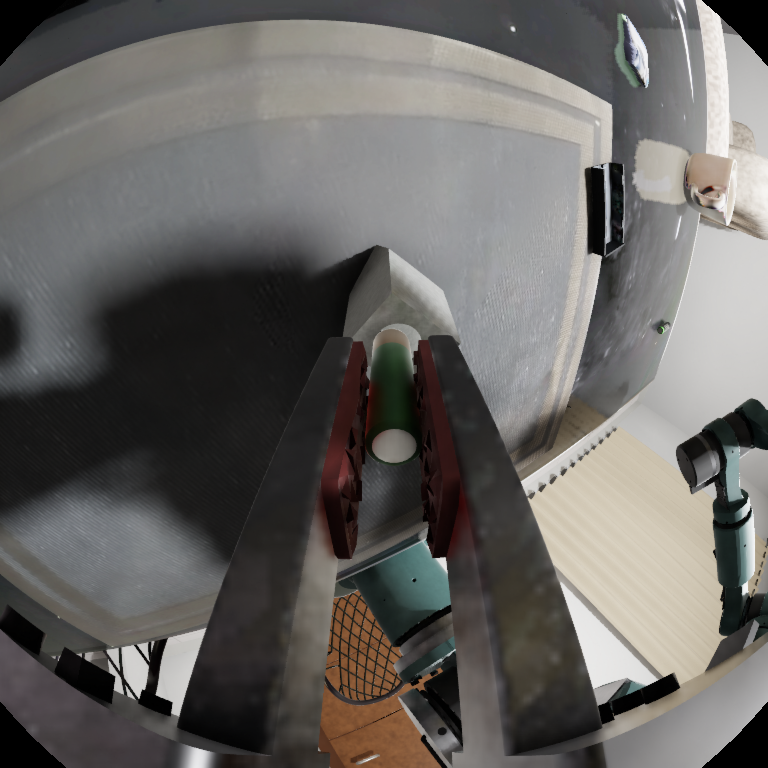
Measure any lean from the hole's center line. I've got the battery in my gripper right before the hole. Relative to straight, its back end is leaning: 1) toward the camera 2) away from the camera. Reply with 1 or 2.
1
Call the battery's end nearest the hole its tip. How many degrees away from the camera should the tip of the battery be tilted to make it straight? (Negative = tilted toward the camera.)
-11°
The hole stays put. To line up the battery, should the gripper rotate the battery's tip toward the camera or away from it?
Rotate the tip 11° toward the camera.
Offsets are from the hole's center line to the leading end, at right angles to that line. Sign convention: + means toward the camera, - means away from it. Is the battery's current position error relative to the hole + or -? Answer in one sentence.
The error is +.
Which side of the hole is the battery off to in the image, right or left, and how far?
Left, 2.0 mm
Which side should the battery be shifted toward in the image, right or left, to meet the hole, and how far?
Right, 2.0 mm
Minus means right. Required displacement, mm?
-2.0 mm
